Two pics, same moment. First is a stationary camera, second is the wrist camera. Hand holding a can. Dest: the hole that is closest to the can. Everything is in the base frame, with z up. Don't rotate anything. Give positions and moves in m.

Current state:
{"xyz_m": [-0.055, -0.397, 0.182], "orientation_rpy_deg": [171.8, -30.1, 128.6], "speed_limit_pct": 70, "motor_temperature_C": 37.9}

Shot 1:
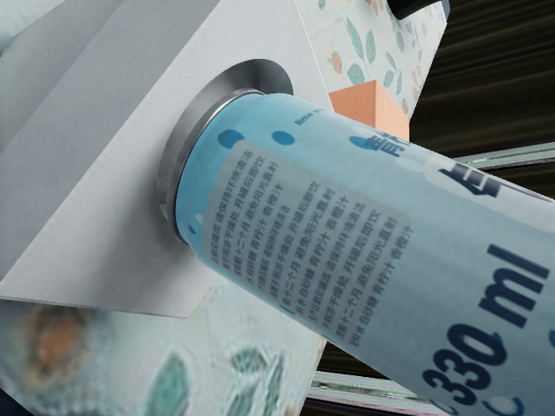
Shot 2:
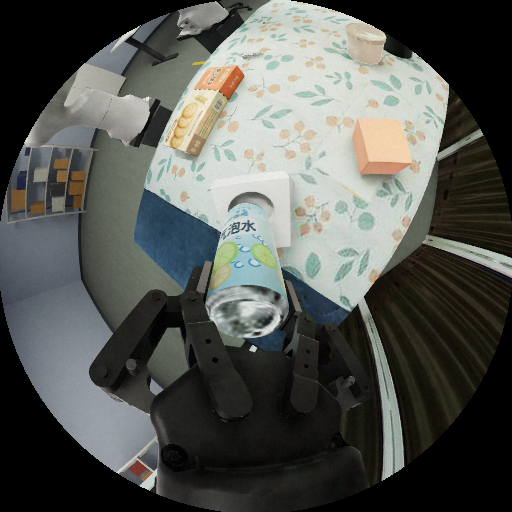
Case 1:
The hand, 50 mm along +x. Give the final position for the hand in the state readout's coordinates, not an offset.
[-0.005, -0.397, 0.182]

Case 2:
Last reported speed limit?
70%
